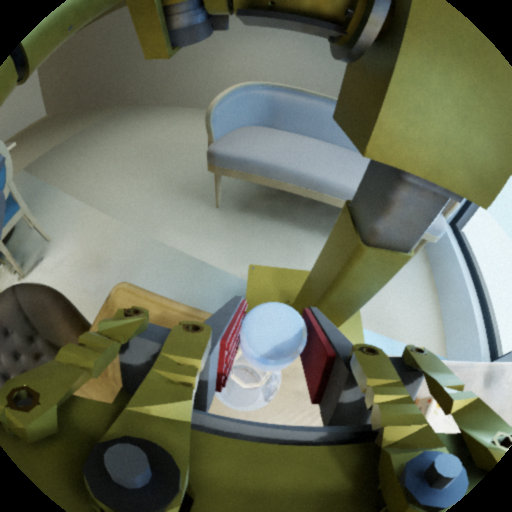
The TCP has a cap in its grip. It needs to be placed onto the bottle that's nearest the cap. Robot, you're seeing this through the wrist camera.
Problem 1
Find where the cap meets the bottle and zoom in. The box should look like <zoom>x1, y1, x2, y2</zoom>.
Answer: <zoom>210, 300, 320, 410</zoom>
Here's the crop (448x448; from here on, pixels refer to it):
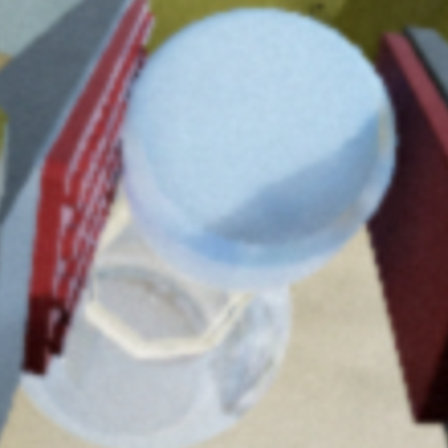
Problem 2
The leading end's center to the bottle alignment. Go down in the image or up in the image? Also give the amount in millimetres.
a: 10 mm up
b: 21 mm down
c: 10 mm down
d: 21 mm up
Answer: c
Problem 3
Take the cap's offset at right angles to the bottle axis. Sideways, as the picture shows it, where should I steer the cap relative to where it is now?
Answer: Further left
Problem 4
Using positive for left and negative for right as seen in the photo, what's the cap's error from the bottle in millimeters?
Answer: -8 mm
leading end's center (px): (245, 177)
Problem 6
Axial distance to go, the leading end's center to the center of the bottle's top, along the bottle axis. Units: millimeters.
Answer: Unclear from nearly end-on: roughly 8 to 23 mm. A side view would settle it.
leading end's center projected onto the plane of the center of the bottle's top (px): (226, 205)
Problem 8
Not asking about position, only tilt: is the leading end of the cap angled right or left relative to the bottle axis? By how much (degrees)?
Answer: 5° right
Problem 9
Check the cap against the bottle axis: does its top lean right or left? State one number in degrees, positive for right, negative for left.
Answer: -5
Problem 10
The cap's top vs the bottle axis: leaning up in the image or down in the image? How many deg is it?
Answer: 1° down
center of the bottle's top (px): (169, 266)
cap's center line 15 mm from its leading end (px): (256, 146)
